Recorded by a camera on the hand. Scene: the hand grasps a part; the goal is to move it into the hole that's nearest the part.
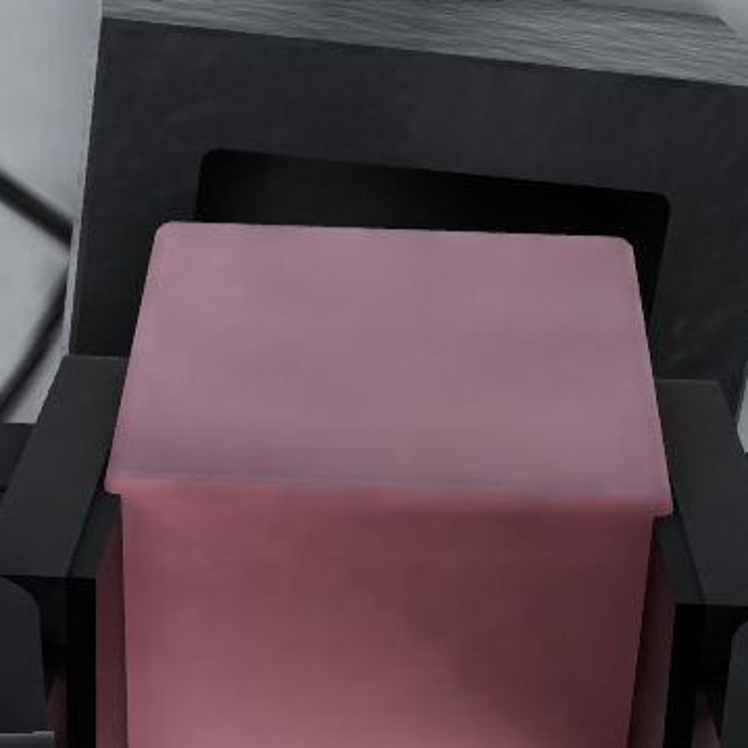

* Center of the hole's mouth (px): (407, 388)
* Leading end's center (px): (386, 419)
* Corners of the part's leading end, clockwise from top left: (155, 215), (634, 231), (597, 605), (162, 589)
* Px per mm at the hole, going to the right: 13.0
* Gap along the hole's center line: 11.6 mm
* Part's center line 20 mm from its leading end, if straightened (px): (422, 535)
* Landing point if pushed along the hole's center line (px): (369, 363)
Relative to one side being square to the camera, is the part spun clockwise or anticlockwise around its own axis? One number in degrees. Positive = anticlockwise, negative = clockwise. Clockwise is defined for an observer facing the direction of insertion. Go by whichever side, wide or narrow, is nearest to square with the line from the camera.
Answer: -1
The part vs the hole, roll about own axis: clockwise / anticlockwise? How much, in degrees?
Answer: 7° anticlockwise
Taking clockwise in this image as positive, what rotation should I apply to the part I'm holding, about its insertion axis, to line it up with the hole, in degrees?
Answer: +7°
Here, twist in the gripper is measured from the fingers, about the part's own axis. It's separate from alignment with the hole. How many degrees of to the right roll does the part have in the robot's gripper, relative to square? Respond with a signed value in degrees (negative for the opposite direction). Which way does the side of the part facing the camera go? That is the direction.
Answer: 0
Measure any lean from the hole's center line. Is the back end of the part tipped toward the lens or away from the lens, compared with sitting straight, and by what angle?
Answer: Away from the lens, 8°
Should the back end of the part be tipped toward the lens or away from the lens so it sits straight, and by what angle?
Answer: Toward the lens, 8°
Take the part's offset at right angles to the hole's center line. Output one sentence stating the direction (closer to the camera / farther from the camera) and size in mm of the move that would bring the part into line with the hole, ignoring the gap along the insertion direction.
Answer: Move it 3.0 mm farther from the camera.
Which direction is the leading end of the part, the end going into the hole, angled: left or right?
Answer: right
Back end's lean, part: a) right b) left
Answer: b
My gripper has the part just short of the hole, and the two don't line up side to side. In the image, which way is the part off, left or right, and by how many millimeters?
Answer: Left, 2.2 mm
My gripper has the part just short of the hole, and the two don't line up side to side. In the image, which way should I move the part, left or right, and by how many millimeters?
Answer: Right, 2.2 mm
